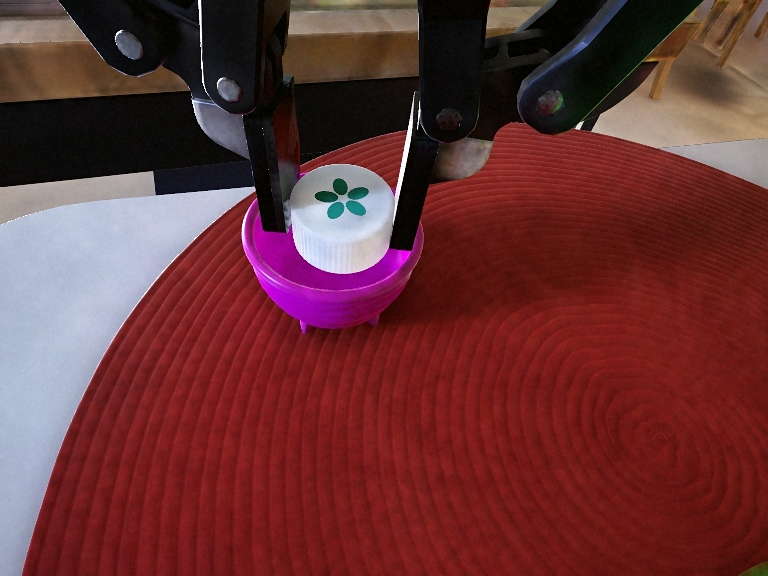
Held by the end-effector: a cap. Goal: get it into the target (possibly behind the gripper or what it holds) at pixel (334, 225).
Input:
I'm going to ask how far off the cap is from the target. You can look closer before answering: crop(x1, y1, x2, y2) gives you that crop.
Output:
crop(150, 100, 470, 420)
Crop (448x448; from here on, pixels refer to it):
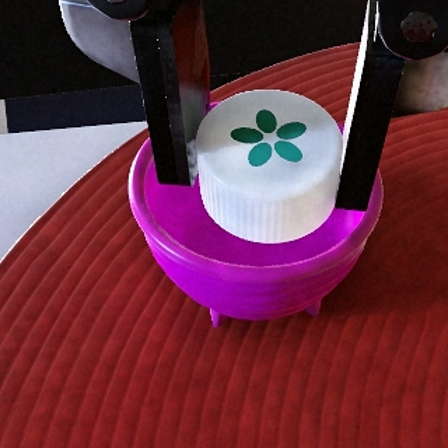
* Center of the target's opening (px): (258, 175)
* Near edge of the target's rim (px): (255, 265)
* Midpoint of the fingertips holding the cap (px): (271, 170)
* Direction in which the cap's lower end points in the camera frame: [-0.09, 0.53, 0.84]
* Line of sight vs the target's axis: 46 degrees
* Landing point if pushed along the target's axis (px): (269, 204)
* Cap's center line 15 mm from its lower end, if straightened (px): (271, 136)

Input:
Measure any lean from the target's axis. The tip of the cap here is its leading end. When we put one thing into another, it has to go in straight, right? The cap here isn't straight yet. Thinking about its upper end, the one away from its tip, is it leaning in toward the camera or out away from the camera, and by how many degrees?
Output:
In toward the camera, 6 degrees.

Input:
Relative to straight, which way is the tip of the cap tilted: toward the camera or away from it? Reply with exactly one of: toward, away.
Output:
away

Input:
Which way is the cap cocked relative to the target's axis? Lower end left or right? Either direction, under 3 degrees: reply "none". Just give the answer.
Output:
none

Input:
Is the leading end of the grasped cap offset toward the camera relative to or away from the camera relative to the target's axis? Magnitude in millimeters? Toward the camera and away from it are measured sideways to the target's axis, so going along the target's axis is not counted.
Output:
Toward, 10 mm
